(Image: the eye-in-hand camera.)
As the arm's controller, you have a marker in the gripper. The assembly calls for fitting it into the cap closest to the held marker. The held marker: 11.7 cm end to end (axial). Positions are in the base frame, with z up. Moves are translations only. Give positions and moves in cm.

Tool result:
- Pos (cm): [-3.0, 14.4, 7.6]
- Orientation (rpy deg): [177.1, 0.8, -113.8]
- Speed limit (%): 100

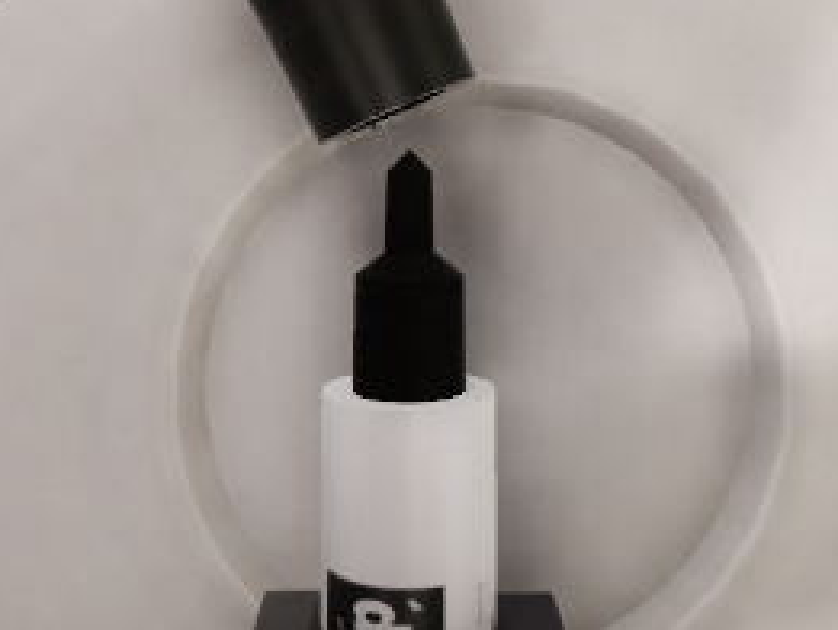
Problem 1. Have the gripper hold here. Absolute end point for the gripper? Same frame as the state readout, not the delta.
[-3.0, 14.4, 7.6]
